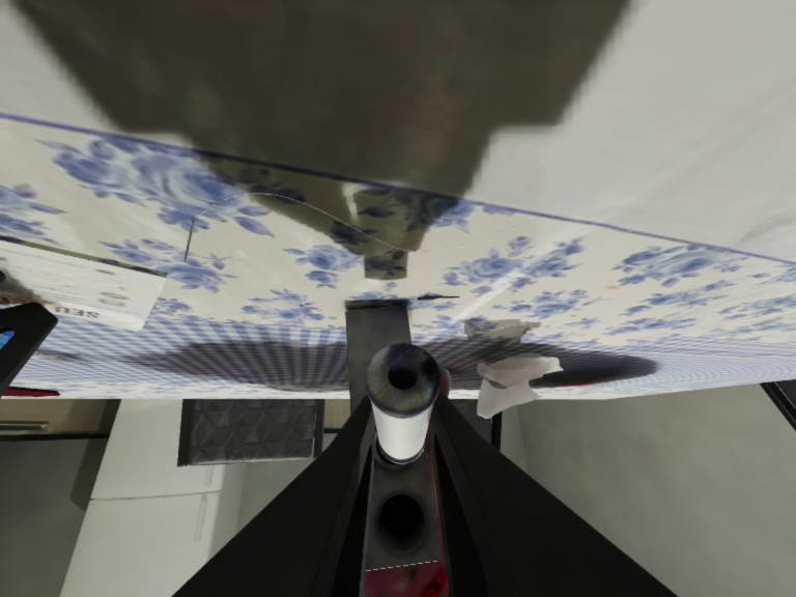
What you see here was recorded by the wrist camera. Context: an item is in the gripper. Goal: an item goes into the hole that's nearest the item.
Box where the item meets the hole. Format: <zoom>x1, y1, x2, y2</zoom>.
<zoom>360, 320, 600, 560</zoom>
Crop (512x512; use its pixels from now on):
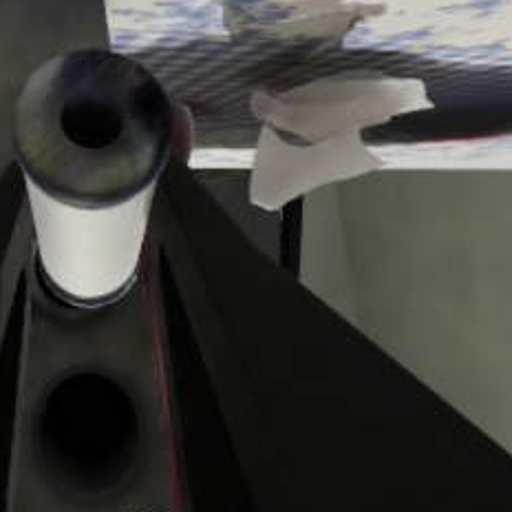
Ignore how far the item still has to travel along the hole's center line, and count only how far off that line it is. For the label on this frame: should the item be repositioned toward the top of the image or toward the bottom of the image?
Bottom
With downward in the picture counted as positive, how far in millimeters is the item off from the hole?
-5 mm
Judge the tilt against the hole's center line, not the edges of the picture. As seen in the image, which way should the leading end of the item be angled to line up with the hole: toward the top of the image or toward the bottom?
top
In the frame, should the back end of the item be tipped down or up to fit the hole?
down
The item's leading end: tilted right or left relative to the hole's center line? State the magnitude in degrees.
Left, 1.1 degrees
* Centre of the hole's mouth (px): (71, 266)
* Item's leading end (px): (89, 248)
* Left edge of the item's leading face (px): (37, 248)
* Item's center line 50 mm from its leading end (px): (91, 147)
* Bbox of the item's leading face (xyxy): [37, 195, 142, 307]
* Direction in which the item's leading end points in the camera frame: [0.00, 0.63, 0.78]
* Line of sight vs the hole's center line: 3.4 degrees
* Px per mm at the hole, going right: 4.2
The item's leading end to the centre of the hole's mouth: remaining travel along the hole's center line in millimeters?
Can't tell exactly when looking along the axis: roughly 16 to 34 mm. A look from the side would settle it.
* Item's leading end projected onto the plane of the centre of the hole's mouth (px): (91, 245)
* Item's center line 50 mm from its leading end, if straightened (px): (84, 258)
